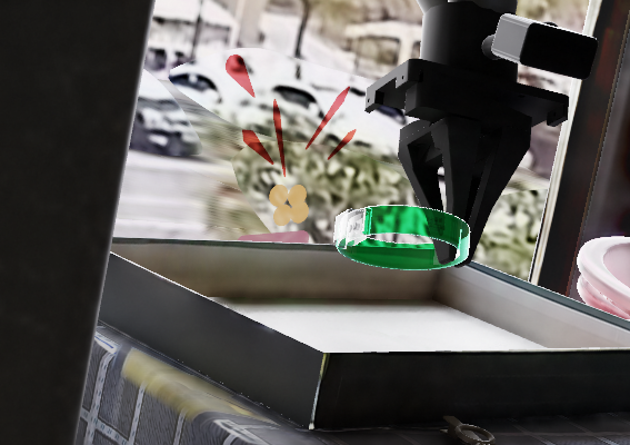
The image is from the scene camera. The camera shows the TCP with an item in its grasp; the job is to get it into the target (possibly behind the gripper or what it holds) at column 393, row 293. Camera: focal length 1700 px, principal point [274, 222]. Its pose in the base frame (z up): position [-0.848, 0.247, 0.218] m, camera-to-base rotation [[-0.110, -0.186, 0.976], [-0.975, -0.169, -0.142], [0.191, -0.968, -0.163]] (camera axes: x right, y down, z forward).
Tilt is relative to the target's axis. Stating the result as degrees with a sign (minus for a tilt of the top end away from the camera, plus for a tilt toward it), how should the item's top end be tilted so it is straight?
+25°
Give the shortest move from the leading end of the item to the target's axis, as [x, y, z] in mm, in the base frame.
[2.2, -1.1, 0.0]
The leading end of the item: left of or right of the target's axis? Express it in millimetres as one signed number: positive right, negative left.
-0.6
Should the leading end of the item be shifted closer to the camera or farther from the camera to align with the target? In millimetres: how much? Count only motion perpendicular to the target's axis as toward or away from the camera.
Unclear from this view: somewhere between 5.0 mm closer and 9.0 mm farther. I'd look again from closer, or from another side.
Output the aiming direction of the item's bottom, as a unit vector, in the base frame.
[-0.44, -0.02, -0.90]
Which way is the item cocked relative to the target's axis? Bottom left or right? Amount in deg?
7° right
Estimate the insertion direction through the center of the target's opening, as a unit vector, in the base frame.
[0.00, 0.00, -1.00]
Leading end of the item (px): [401, 251]
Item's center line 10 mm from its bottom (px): [403, 234]
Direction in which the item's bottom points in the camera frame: [-0.10, 0.95, -0.28]
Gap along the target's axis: 24.2 mm
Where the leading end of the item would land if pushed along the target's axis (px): [392, 294]
